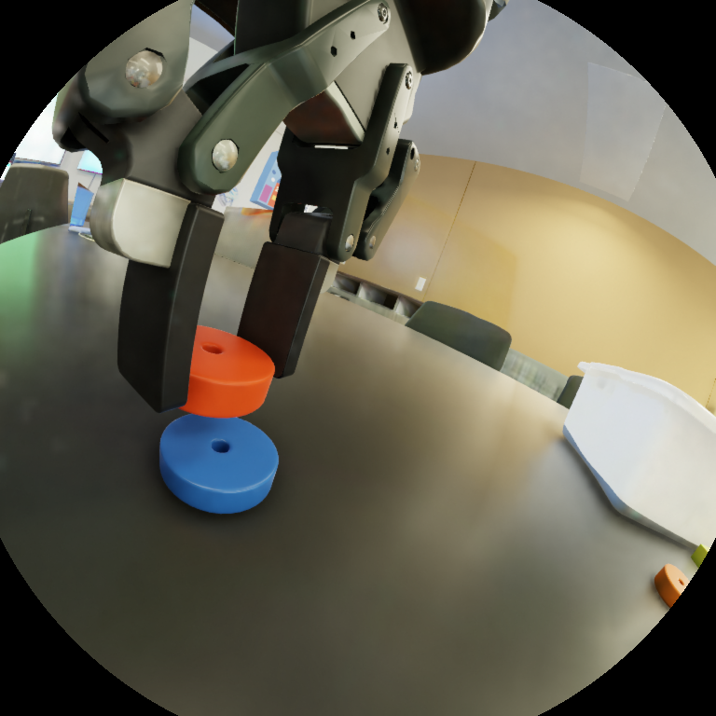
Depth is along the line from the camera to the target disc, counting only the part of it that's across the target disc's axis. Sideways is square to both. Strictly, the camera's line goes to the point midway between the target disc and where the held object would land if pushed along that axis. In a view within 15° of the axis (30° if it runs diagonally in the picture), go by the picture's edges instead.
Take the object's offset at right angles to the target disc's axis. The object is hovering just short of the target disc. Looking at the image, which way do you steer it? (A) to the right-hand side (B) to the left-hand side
A
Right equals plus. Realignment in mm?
7.5 mm
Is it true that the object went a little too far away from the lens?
Yes
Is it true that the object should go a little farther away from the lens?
No
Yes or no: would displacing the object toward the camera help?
Yes
